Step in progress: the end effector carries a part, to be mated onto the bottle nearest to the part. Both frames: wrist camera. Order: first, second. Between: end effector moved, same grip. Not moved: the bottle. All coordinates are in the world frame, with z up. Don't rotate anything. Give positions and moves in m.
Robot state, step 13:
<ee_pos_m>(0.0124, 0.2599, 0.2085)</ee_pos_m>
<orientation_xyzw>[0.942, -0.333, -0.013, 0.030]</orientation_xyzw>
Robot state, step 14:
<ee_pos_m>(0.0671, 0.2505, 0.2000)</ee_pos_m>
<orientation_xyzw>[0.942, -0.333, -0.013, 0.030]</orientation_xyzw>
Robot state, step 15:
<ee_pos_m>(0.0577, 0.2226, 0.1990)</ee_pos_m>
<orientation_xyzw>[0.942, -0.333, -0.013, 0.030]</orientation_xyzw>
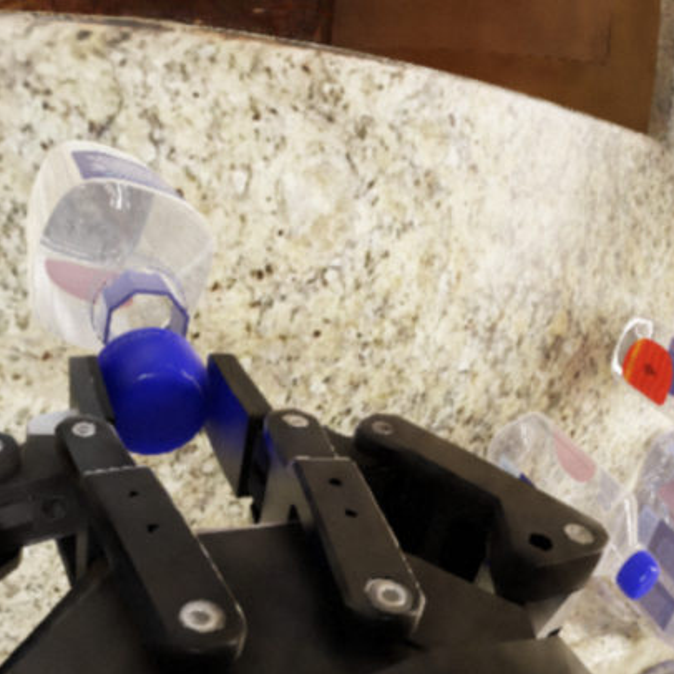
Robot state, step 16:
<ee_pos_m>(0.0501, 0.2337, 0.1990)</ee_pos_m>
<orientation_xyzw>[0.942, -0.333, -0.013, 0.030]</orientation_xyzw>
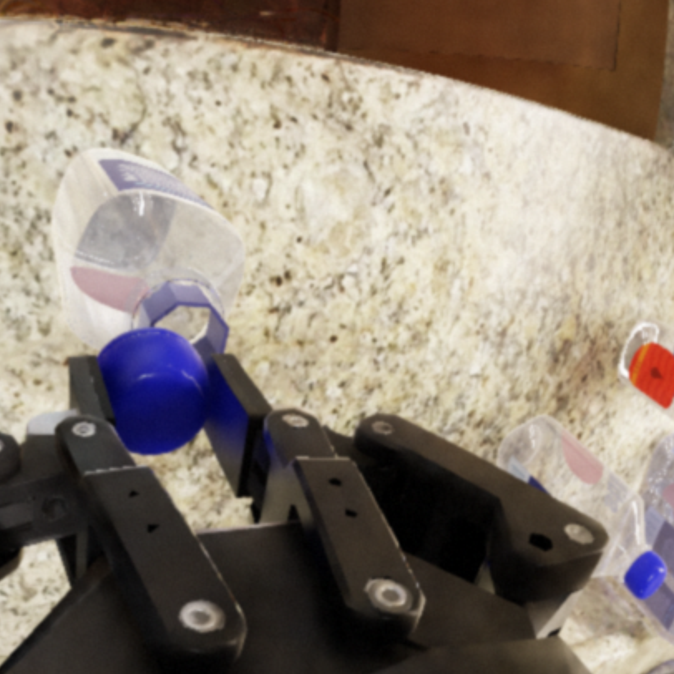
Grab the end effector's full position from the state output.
(0.0501, 0.2337, 0.1990)
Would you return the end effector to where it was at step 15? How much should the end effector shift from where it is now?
(0.0076, -0.0111, 0.0000)
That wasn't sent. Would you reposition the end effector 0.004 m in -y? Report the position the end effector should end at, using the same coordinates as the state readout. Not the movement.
(0.0501, 0.2297, 0.1990)
